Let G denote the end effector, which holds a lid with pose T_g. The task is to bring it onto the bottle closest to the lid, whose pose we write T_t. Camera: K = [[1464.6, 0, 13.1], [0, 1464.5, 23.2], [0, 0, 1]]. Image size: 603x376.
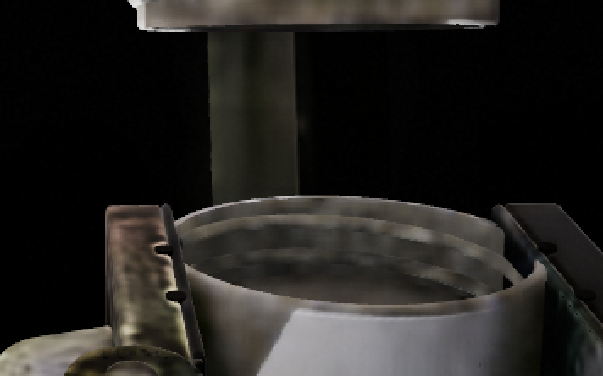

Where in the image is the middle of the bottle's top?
(314, 28)
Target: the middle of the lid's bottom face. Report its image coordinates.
(348, 244)
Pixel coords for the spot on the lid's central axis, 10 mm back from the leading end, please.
(345, 335)
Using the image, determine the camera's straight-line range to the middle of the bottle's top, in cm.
14.7 cm
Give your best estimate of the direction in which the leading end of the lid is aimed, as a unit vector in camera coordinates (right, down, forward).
[-0.01, -0.99, -0.15]
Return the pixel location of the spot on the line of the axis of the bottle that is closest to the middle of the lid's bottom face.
(316, 259)
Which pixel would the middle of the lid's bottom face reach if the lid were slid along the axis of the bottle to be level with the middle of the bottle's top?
(345, 30)
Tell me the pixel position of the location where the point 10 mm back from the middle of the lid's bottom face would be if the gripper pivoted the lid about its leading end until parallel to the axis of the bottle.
(349, 339)
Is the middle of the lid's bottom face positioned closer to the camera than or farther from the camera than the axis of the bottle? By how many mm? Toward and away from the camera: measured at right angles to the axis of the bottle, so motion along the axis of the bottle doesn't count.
Unclear from this view: probably between 3.0 mm farther and 30.0 mm farther. I'd look again from closer, or from another side.
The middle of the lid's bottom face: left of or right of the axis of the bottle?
right
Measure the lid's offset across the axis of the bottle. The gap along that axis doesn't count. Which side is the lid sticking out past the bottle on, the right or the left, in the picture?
right
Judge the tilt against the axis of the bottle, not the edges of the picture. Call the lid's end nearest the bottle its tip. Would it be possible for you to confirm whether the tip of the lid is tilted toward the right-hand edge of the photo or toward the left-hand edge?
It is tilted toward the right-hand edge.
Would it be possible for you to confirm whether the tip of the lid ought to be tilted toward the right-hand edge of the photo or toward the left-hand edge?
It ought to be tilted toward the left-hand edge.
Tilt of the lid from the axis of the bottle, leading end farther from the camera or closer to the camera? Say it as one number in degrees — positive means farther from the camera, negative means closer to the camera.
-10
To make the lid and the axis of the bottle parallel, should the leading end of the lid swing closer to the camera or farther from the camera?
farther
